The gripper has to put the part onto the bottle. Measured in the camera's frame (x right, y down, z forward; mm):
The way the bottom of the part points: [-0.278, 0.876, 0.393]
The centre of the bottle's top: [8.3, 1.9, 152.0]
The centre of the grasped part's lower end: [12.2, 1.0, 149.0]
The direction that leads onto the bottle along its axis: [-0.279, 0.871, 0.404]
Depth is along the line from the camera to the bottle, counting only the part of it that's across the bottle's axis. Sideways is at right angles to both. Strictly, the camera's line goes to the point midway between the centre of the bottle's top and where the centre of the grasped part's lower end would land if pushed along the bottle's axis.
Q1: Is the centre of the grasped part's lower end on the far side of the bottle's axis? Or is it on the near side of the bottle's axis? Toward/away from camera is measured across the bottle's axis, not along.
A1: near side
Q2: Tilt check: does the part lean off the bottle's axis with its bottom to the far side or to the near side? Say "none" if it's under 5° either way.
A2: none
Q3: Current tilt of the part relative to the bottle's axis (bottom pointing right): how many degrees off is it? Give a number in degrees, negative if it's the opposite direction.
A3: 0.2
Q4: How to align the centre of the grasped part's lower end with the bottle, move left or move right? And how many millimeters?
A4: left, 4 mm
